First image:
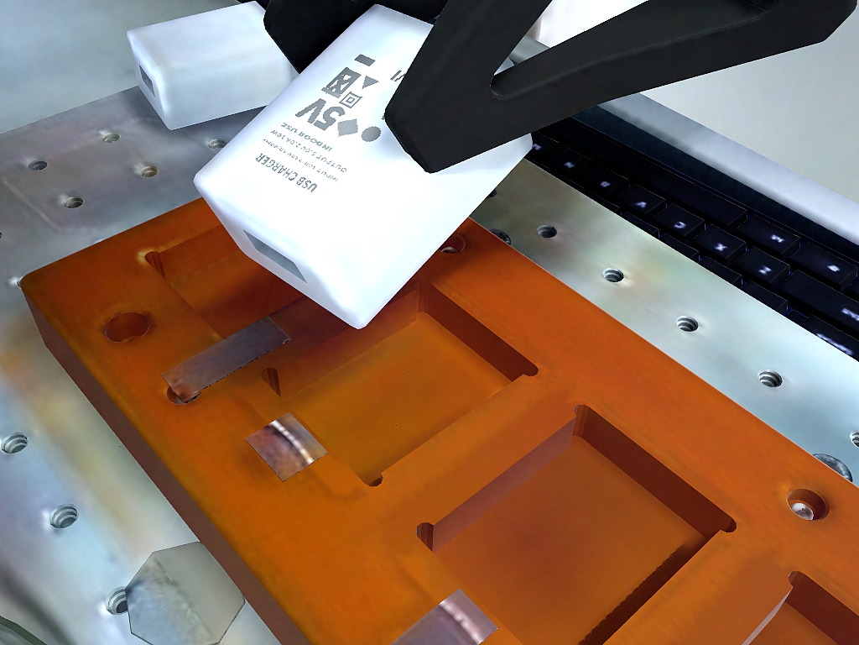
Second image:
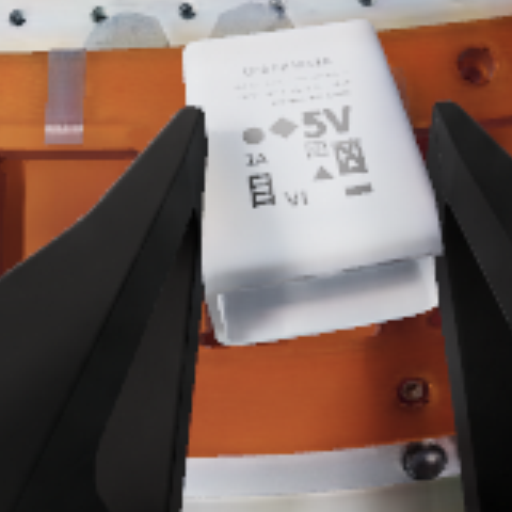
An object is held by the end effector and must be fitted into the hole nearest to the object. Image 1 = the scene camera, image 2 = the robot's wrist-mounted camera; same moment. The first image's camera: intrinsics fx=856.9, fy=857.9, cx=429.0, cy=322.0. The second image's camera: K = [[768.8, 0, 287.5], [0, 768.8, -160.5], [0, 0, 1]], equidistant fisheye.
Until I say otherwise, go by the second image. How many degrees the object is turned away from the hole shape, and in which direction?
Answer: 6° counterclockwise

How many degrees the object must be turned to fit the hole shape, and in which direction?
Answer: 6° clockwise

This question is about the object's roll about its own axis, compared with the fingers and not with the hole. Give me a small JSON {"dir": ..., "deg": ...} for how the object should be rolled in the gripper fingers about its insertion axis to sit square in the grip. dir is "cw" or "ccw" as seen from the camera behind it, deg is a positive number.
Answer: {"dir": "cw", "deg": 10}

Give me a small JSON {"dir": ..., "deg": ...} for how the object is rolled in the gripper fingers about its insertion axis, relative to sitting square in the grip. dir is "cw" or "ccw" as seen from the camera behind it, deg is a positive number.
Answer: {"dir": "ccw", "deg": 10}

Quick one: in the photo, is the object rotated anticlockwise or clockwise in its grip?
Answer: It's rotated anticlockwise in its grip.

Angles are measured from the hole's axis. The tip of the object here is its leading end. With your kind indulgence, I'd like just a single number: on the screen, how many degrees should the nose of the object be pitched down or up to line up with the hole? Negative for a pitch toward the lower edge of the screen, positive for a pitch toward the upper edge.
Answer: +19°

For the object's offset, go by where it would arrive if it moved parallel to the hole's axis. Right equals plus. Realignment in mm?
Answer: -5 mm

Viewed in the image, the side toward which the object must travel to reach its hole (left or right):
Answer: Left
